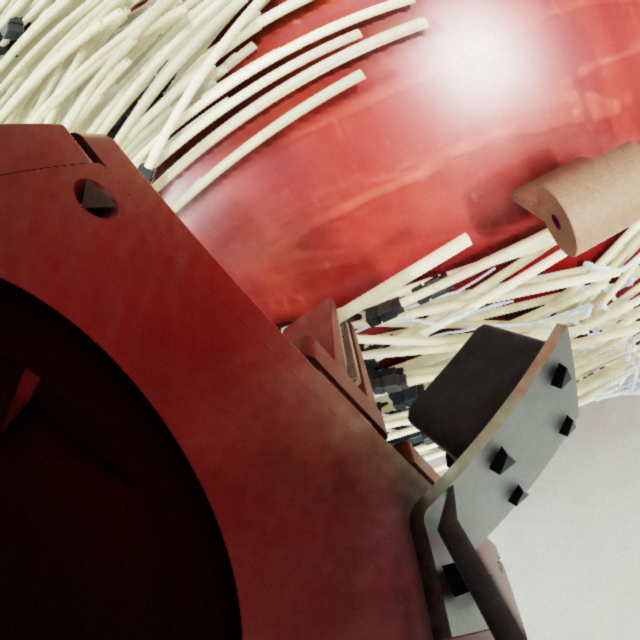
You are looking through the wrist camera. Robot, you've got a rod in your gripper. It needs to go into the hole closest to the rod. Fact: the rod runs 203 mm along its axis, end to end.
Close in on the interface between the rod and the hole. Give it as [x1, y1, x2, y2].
[360, 110, 570, 320]
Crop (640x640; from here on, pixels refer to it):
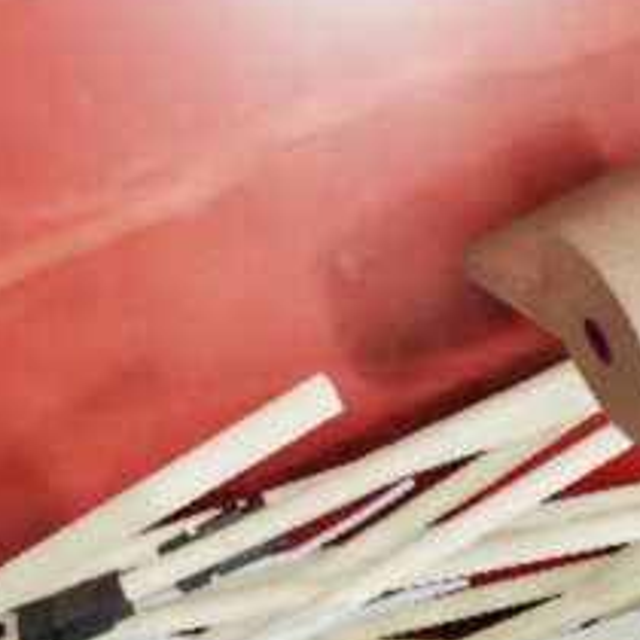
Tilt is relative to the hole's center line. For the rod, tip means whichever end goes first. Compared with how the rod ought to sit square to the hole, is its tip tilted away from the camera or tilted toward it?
Away from the camera
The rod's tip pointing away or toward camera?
away
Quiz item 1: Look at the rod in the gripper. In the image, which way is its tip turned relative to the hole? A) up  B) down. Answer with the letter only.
A
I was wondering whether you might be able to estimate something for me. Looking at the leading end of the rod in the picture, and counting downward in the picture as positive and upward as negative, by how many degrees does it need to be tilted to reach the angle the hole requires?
+4°
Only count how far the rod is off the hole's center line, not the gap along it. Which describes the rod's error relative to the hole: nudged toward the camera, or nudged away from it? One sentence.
It's nudged toward the camera.
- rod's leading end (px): (331, 391)
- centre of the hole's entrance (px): (597, 341)
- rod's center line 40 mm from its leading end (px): (55, 558)
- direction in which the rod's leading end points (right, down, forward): [0.80, -0.48, -0.36]
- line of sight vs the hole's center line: 71°
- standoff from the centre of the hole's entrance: 35.1 mm
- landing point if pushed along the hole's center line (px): (569, 266)
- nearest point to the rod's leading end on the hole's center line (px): (365, 462)
